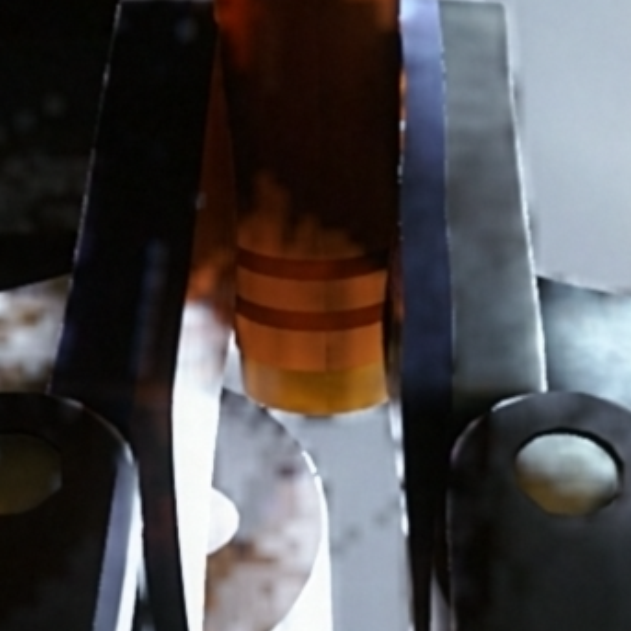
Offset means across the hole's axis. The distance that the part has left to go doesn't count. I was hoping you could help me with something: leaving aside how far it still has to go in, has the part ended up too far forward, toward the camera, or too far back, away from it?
back

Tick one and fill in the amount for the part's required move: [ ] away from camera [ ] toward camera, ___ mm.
Toward camera, 3.8 mm

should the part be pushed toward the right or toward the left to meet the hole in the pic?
toward the left

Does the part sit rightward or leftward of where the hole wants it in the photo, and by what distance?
Rightward, 13.2 mm
